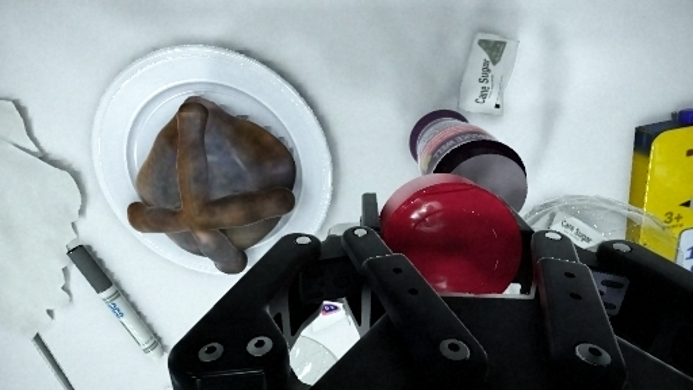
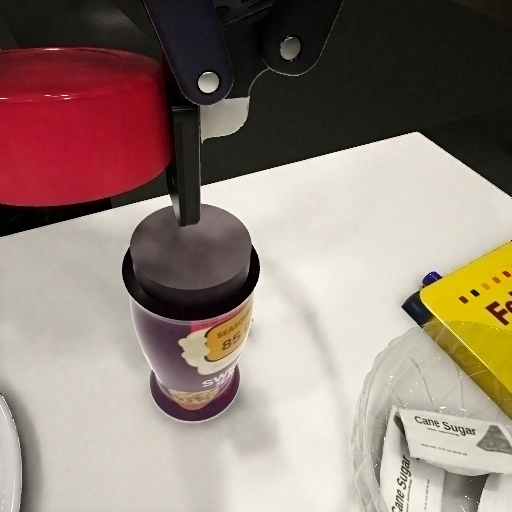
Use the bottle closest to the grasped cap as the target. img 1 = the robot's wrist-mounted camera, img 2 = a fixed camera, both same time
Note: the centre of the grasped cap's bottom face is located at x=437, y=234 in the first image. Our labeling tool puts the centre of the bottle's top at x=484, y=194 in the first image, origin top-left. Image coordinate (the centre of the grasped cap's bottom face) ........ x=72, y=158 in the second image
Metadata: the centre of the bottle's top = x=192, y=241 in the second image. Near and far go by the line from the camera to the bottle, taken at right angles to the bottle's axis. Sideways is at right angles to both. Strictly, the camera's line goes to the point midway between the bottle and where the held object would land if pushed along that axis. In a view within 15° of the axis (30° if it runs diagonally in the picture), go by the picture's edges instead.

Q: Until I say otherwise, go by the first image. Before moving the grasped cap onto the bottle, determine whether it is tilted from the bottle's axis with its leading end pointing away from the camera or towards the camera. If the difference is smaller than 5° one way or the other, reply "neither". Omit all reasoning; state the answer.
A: away

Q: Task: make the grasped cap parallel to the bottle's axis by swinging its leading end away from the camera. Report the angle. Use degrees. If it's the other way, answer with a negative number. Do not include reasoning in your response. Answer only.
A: -9.3

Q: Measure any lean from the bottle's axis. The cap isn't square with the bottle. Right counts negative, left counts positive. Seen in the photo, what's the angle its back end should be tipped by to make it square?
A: 6.4°

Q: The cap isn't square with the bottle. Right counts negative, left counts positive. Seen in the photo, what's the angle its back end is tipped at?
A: -6.4°
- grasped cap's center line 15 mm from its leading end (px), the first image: x=446, y=246
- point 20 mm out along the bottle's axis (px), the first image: x=498, y=212
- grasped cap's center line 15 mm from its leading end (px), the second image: x=57, y=96
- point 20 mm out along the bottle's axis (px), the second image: x=190, y=197
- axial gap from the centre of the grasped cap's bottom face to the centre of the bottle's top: 39 mm
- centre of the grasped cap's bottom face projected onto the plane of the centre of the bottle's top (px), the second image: x=101, y=260
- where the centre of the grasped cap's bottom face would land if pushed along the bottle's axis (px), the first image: x=422, y=196

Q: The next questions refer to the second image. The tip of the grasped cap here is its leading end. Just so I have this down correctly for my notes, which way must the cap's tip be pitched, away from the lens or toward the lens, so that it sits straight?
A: Away

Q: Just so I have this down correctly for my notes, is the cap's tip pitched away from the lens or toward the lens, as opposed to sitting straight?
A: Toward
